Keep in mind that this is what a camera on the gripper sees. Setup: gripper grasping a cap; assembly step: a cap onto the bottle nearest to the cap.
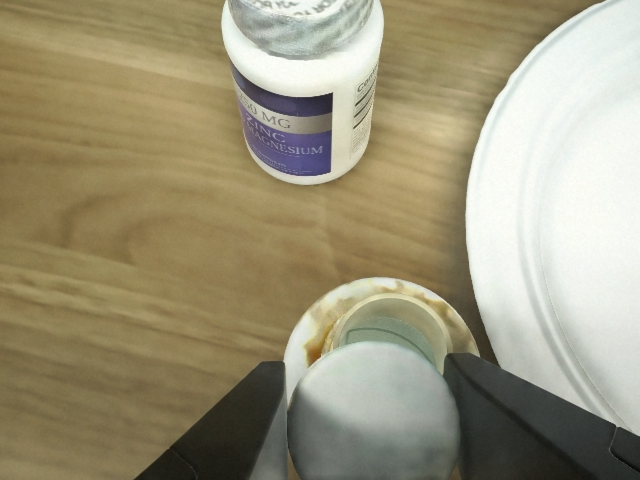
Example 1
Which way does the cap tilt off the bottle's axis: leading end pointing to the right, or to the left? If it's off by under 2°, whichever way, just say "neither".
neither

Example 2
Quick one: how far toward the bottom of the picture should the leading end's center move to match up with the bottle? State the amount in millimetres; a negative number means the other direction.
-13.5

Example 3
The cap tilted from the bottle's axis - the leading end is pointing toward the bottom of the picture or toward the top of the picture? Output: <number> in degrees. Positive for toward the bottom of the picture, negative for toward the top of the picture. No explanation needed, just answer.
-10

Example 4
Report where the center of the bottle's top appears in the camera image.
x=392, y=350

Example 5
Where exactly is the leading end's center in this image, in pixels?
x=368, y=425

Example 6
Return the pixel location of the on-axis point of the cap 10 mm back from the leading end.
x=373, y=429

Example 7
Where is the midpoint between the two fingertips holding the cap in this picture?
x=353, y=387

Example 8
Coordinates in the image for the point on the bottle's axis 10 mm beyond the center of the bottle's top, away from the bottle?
x=398, y=336

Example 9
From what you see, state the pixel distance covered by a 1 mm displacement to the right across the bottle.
5.6

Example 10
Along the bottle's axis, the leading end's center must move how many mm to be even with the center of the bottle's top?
Can't tell exactly from nearly end-on: about 0 to 10 mm. A look from the side would help.

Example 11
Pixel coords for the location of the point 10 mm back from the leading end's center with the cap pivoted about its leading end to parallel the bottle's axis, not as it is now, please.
x=372, y=418

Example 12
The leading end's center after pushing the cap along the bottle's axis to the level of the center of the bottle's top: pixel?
x=366, y=427
